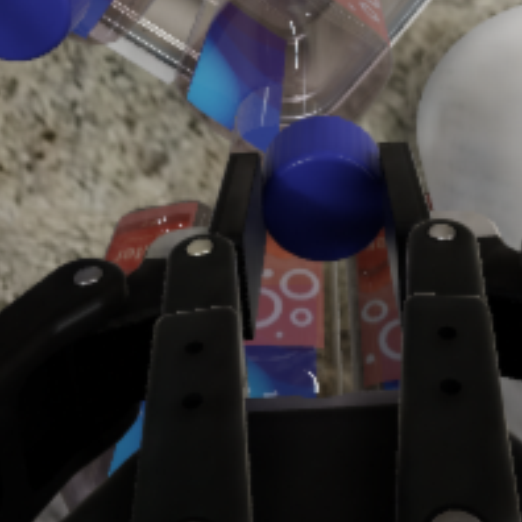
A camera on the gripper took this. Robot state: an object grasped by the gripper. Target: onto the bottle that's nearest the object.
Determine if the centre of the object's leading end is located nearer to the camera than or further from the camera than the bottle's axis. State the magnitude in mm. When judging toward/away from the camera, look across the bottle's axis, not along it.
nearer, 3.9 mm

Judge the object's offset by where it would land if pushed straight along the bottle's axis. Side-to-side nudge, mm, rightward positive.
-12.4 mm

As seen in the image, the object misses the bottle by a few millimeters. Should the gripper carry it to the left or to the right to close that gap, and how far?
To the left, 12.4 mm
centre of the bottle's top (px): (275, 166)
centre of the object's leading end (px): (322, 169)
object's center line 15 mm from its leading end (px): (323, 206)
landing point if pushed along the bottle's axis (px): (322, 155)
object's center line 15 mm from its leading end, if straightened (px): (323, 209)
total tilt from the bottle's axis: 3.2°
